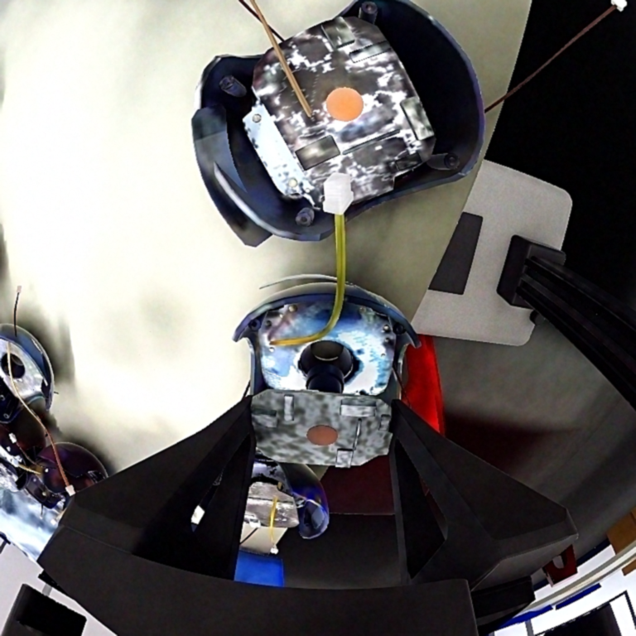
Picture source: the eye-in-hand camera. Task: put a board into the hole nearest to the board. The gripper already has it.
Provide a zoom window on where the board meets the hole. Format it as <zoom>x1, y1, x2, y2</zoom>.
<zoom>230, 310, 380, 460</zoom>
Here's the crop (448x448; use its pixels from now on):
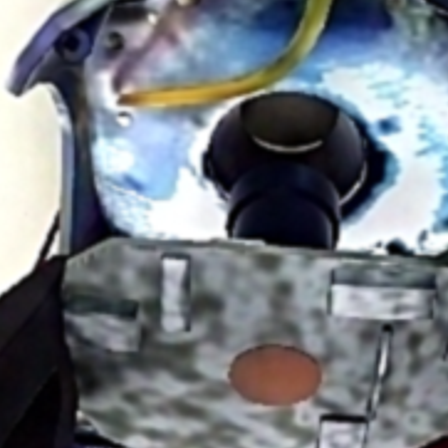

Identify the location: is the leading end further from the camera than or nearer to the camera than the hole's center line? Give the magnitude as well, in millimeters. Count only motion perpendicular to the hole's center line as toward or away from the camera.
further, 3.5 mm

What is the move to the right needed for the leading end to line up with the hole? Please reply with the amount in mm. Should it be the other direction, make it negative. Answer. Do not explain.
0.0

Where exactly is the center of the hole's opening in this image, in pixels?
(286, 160)

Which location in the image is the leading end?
(284, 203)

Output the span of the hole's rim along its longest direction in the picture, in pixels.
159 px

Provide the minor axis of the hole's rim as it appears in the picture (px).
129 px

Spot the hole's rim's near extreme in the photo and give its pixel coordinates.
(290, 91)

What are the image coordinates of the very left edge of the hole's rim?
(206, 155)

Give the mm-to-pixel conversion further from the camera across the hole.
5.5

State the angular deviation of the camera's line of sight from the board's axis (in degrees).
39 degrees

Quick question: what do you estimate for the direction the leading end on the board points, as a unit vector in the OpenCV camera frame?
[0.05, -0.46, 0.88]

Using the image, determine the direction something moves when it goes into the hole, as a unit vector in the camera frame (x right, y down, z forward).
[0.05, -0.45, 0.89]

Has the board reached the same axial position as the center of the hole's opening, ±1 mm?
no

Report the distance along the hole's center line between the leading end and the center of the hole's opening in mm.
6.2 mm

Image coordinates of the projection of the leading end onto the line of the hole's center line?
(285, 184)

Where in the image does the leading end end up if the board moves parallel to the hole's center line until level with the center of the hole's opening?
(285, 178)

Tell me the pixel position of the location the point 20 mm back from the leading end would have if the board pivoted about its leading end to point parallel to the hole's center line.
(279, 297)
